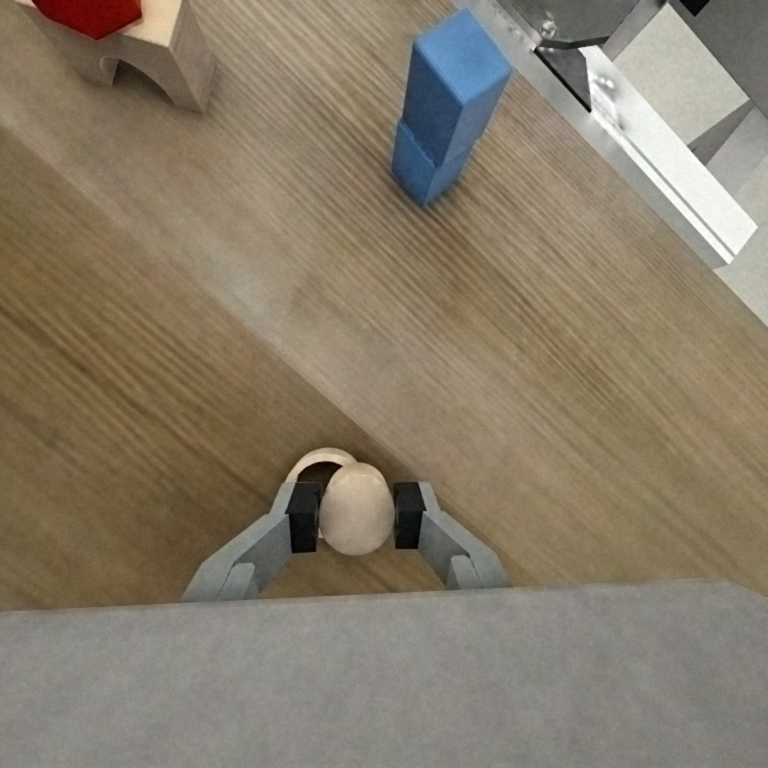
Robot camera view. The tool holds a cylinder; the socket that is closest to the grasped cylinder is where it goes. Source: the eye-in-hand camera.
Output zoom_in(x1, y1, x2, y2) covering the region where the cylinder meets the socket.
zoom_in(250, 420, 480, 650)
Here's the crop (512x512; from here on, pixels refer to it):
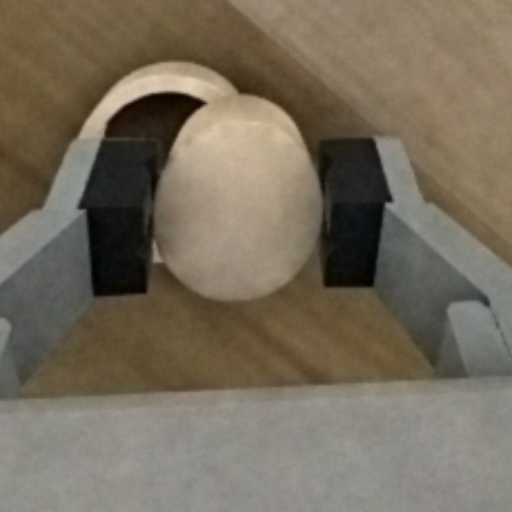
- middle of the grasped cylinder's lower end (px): [238, 162]
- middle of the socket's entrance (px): [165, 168]
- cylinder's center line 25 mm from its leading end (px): [238, 203]
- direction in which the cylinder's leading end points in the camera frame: [-0.10, 0.13, 0.99]
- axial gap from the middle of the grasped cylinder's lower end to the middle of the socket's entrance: 2 mm
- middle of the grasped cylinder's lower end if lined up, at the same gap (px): [163, 172]
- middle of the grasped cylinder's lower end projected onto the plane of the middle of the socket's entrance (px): [238, 158]

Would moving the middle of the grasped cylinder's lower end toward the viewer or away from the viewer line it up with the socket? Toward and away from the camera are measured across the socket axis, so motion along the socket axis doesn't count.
away

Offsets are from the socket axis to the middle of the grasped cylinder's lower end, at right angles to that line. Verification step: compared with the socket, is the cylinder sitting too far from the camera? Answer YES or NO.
NO

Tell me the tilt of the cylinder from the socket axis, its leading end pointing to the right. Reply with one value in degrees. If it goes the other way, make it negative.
1

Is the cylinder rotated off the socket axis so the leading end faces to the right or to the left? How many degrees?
right, 1°

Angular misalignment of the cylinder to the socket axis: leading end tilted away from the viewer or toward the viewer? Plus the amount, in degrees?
away, 6°

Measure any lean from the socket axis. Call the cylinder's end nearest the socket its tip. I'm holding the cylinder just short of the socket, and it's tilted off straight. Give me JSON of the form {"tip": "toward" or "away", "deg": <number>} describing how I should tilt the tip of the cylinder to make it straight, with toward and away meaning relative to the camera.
{"tip": "toward", "deg": 6}
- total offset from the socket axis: 16 mm
